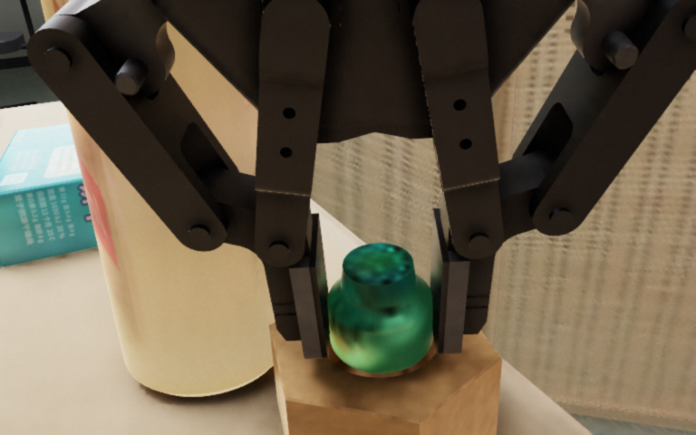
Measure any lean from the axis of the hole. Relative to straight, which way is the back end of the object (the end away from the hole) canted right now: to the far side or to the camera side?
Camera side
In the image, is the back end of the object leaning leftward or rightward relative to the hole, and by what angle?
Leftward, 2°
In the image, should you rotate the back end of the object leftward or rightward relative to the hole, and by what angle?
Rightward, 2°
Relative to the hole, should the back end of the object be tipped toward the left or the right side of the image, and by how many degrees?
Toward the right side, 2 degrees
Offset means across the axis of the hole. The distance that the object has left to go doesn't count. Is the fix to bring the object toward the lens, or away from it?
Away from the lens, 1.8 mm.
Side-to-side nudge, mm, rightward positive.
-0.7 mm
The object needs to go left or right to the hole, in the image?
Left
